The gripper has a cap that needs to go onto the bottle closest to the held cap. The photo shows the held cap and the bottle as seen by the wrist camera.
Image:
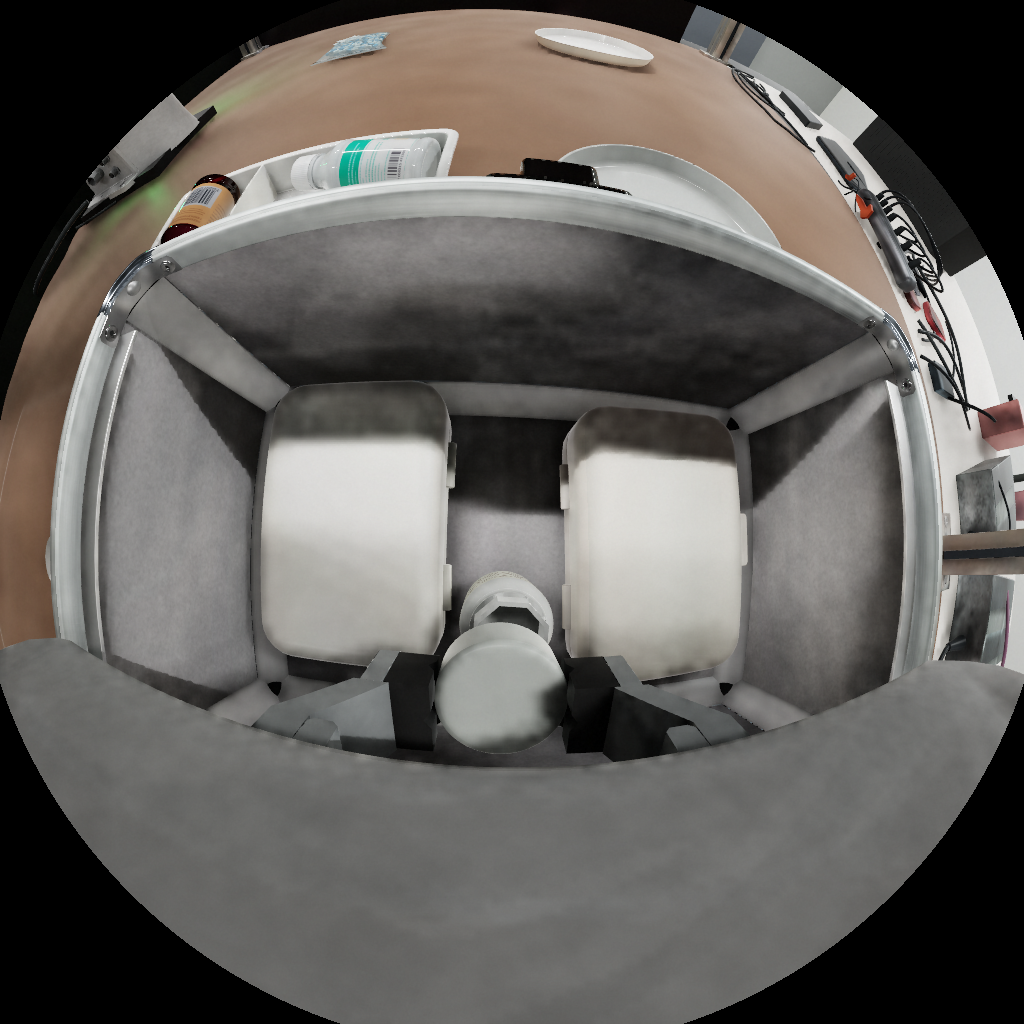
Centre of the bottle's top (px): (510, 638)
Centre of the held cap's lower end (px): (499, 676)
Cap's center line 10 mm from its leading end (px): (501, 694)
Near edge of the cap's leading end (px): (488, 622)
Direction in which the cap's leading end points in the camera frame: [-0.07, 0.00, 1.00]
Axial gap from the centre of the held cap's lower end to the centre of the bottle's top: 19.6 mm
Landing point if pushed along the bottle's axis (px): (496, 654)

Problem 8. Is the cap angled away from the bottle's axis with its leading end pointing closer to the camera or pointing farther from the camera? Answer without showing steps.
Closer

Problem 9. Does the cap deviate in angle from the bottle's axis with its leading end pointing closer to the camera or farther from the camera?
Closer

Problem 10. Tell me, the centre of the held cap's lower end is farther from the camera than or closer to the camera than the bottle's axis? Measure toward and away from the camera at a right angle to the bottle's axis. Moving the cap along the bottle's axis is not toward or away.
Farther

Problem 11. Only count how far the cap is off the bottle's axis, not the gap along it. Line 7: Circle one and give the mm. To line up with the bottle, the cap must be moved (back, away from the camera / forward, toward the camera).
Forward, toward the camera, 4.0 mm
